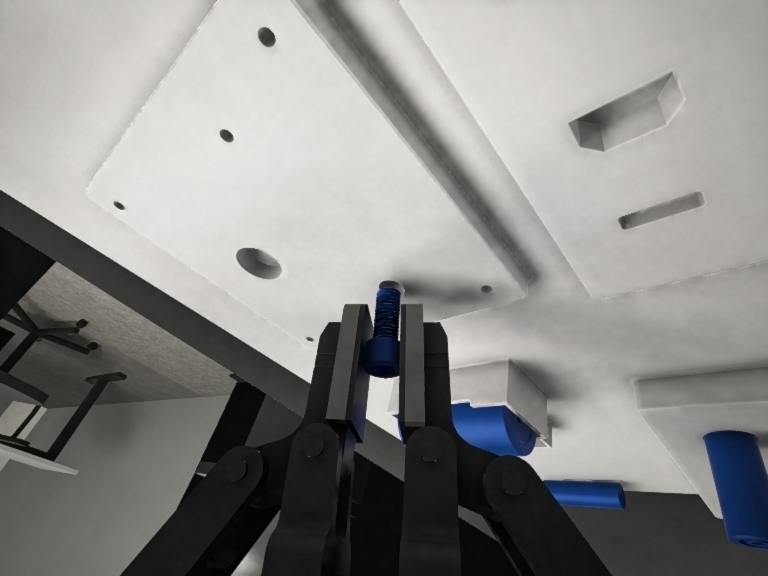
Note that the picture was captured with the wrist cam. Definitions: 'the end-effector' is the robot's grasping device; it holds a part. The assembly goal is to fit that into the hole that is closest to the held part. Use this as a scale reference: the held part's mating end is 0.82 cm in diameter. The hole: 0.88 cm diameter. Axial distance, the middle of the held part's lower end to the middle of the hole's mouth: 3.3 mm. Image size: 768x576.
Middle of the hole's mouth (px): [391, 288]
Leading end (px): [388, 293]
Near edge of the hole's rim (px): [393, 281]
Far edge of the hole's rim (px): [389, 296]
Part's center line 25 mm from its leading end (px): [383, 359]
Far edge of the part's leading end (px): [386, 299]
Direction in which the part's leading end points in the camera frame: [0.07, -0.81, 0.59]
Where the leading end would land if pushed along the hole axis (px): [390, 285]
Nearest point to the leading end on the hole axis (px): [389, 296]

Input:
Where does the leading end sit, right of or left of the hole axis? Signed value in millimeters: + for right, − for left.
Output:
-1
